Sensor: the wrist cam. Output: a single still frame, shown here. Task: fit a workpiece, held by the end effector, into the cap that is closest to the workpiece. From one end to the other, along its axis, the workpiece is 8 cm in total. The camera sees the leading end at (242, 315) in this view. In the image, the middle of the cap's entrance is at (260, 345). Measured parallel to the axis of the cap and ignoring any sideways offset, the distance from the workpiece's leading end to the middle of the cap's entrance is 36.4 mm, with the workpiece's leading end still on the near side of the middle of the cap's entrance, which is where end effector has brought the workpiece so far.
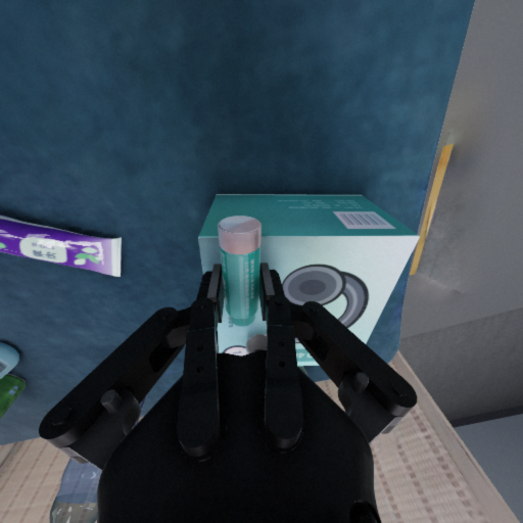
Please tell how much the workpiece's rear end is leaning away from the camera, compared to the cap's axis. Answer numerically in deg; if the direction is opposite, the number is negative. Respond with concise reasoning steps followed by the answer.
If it were straight, the workpiece would be seen about 43° from end-on
It's seen about 42° from end-on
Its rear end leans 43 - 42 = 1° closer to the camera, so its leading end points farther from the camera
=> -1
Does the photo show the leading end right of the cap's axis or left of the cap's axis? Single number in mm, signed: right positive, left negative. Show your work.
Leading end at (242, 315), cap at (260, 345)
Gap along the axis ≈ 36.4 mm
Pushed straight in, it lands at (243, 344)
Its miss has a component of 17.0 px left
Scale that way ≈ 1.12 px/mm
Offset = 17.0 / 1.12 = 15.2 mm
=> -15.2
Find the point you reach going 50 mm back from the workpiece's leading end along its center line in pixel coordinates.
(240, 264)
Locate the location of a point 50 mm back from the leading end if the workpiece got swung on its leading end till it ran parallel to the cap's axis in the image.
(241, 263)
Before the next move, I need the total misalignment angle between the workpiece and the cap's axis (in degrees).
1 degree
